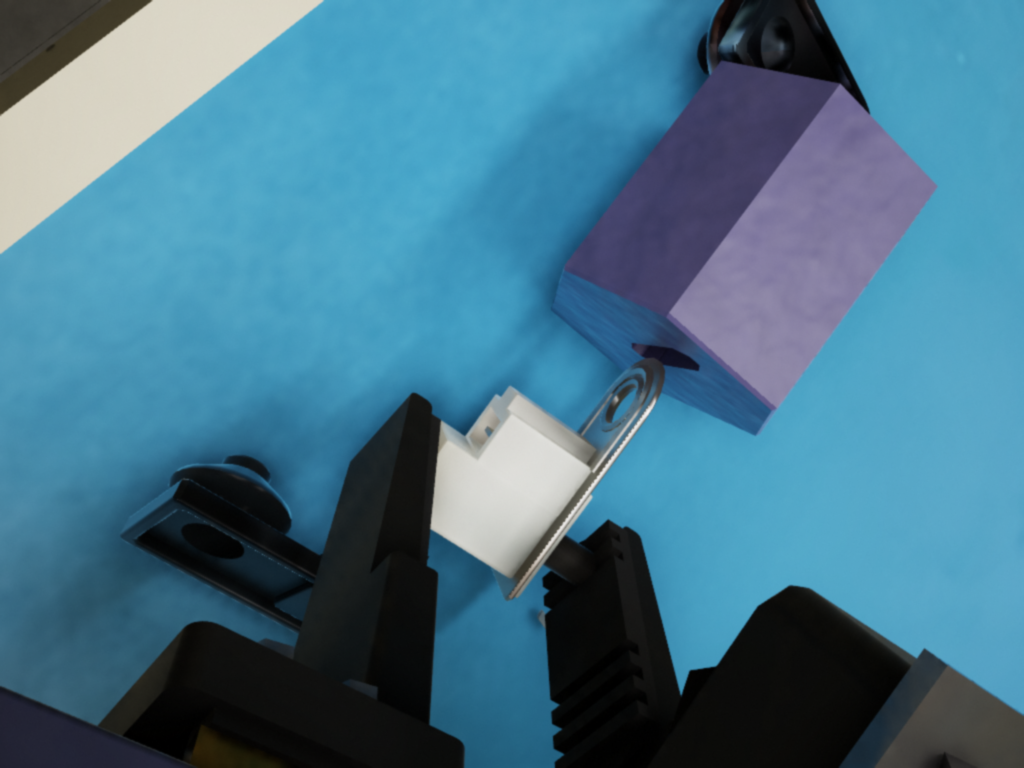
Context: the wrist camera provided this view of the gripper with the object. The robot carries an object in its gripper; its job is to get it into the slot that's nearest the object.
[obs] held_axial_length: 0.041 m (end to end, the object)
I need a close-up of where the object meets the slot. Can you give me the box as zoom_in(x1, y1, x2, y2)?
zoom_in(480, 300, 800, 620)
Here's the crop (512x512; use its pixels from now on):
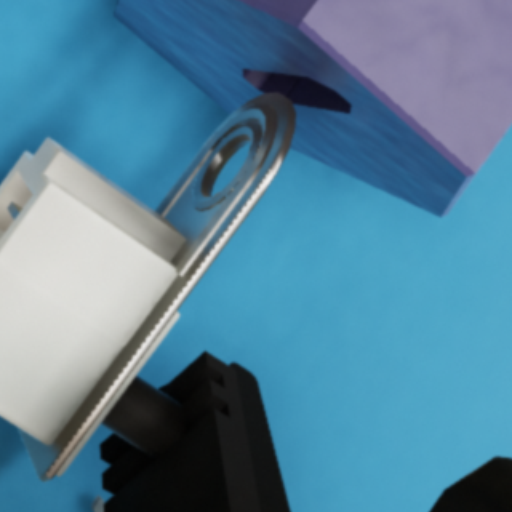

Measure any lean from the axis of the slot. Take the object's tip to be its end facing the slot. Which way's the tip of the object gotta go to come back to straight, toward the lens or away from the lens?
Away

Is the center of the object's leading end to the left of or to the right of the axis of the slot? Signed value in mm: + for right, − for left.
0

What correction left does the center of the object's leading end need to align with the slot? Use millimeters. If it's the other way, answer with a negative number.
0

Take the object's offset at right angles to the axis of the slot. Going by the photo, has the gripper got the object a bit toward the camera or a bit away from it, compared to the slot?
A bit away from the camera, 3 mm.

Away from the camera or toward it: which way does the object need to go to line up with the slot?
toward
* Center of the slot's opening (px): [293, 90]
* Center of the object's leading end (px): [284, 96]
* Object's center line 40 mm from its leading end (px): [32, 437]
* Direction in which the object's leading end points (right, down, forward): [0.59, -0.81, -0.07]
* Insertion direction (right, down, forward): [0.60, -0.79, 0.10]
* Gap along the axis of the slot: 0 mm
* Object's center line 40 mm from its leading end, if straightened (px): [24, 445]
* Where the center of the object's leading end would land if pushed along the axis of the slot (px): [287, 92]
